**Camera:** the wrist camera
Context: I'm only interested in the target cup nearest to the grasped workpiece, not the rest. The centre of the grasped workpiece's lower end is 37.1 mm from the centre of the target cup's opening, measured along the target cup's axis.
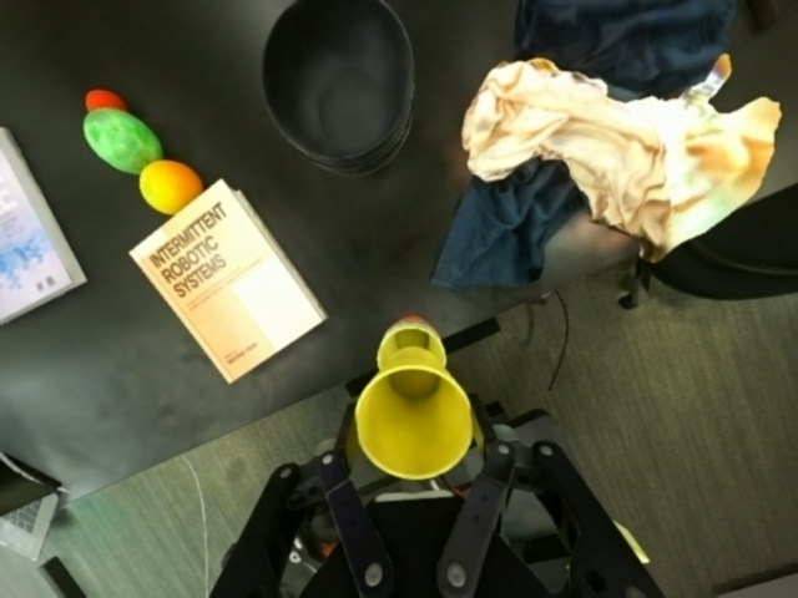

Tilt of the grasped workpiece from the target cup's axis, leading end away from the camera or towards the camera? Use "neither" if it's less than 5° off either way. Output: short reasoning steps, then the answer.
If it were straight, the grasped workpiece would be seen about 24° from end-on
It's seen about 22° from end-on
Its back end leans 24 - 22 = 2° towards the camera, so its leading end points away from the camera
Answer: neither
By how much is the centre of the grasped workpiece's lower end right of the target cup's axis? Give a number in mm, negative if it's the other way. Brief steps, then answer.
Leading end at (413, 373), target cup at (411, 359)
Gap along the axis ≈ 37.1 mm
Pushed straight in, it lands at (413, 359)
Its miss has a component of 2.3 px right
Scale that way ≈ 0.87 px/mm
Offset = 2.3 / 0.87 = 2.6 mm
Answer: 2.6
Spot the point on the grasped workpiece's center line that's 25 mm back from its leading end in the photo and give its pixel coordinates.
(413, 384)
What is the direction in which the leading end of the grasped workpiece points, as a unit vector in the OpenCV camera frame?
[0.06, -0.09, 0.99]
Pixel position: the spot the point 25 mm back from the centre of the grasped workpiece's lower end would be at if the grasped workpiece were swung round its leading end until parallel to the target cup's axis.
(413, 385)
